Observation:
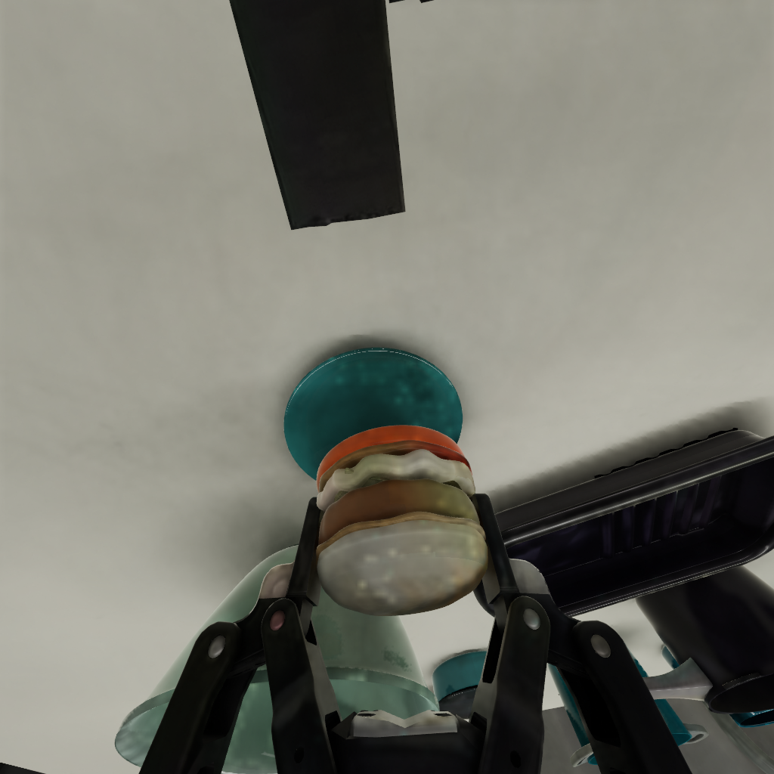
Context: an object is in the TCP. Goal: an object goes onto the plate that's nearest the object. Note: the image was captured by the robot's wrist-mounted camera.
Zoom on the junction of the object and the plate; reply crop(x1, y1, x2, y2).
crop(160, 310, 610, 760)
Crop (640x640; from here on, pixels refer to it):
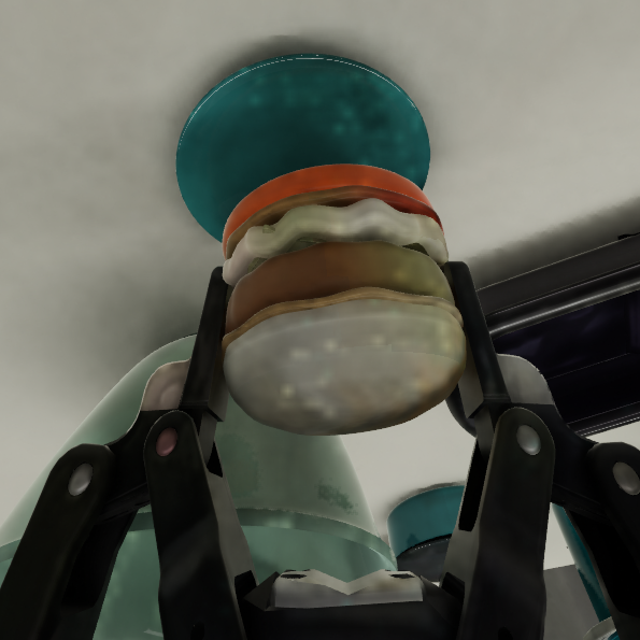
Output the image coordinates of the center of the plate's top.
(306, 176)
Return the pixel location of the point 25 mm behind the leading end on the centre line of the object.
(337, 293)
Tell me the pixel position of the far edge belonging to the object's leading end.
(332, 270)
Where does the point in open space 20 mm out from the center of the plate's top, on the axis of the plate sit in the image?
(309, 210)
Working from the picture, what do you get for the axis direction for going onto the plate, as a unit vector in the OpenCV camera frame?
[-0.08, -0.44, 0.89]
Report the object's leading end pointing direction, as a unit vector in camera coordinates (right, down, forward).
[-0.10, -0.65, 0.75]
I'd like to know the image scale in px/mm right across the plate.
2.5
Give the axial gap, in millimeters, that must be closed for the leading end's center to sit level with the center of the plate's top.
16 mm
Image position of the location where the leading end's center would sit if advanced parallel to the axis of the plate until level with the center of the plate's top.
(325, 198)
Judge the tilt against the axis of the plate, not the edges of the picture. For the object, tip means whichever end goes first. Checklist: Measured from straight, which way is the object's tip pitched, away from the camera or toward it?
The tip is pitched 14° toward the camera.
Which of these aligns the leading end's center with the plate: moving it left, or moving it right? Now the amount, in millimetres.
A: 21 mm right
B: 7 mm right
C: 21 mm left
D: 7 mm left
D
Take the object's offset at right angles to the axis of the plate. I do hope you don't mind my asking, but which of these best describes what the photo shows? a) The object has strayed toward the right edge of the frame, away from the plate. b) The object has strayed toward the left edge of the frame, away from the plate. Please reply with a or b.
a
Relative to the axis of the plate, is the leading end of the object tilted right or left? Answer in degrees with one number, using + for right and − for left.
0
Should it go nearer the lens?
Yes
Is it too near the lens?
No
